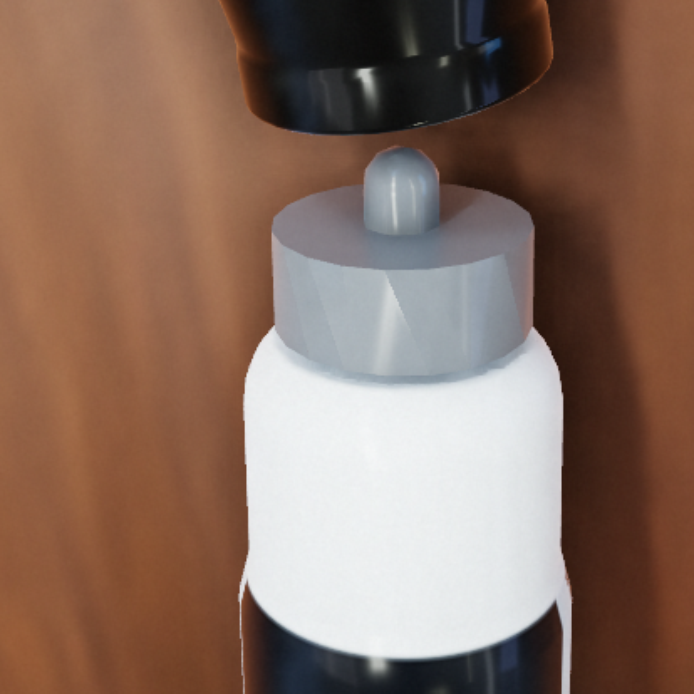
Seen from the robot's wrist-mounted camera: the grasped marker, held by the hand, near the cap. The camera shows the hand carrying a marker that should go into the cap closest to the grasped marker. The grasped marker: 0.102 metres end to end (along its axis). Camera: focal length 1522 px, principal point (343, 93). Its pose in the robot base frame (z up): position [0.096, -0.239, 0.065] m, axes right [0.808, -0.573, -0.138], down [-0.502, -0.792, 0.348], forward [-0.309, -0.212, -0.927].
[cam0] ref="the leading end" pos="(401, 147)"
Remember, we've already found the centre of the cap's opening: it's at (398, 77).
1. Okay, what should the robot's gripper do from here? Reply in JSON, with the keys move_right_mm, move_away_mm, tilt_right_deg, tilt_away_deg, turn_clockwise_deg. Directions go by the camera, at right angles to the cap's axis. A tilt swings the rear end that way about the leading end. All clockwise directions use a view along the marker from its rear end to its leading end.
{"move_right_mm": 0.4, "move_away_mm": 1.5, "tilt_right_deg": 8, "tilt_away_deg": 5, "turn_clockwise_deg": 0}

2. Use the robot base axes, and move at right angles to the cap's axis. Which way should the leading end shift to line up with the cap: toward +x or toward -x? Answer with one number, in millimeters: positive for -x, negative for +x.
-0.2

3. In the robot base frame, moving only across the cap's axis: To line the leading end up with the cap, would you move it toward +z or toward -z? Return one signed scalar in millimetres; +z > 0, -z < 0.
-1.5

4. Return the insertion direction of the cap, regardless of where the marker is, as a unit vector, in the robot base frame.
[0.44, 0.90, 0.01]

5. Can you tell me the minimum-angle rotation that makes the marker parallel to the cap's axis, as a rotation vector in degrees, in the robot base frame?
[5, -3, 8]
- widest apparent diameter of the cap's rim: 278 px
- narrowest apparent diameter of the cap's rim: 91 px
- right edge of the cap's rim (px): (539, 54)
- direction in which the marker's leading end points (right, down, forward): [-0.02, -0.97, -0.26]
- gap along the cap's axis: 3.1 mm
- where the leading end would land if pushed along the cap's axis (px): (391, 88)
